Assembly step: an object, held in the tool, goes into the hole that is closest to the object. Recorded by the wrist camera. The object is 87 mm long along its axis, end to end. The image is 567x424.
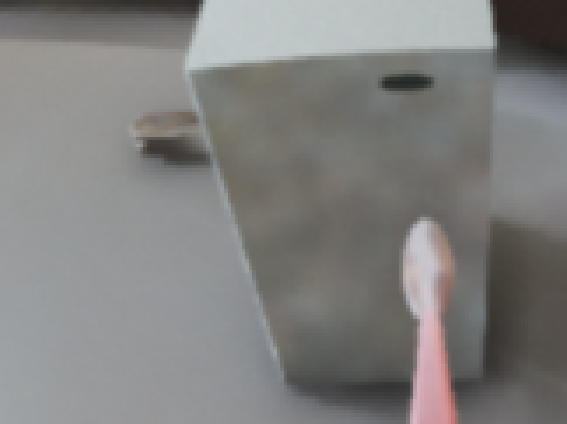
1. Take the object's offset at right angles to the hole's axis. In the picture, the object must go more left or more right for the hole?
More left
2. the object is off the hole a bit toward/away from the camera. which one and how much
away, 6.8 mm
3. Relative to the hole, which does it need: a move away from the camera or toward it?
toward
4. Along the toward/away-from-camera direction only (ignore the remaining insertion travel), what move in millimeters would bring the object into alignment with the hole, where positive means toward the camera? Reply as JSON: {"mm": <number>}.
{"mm": 6.8}
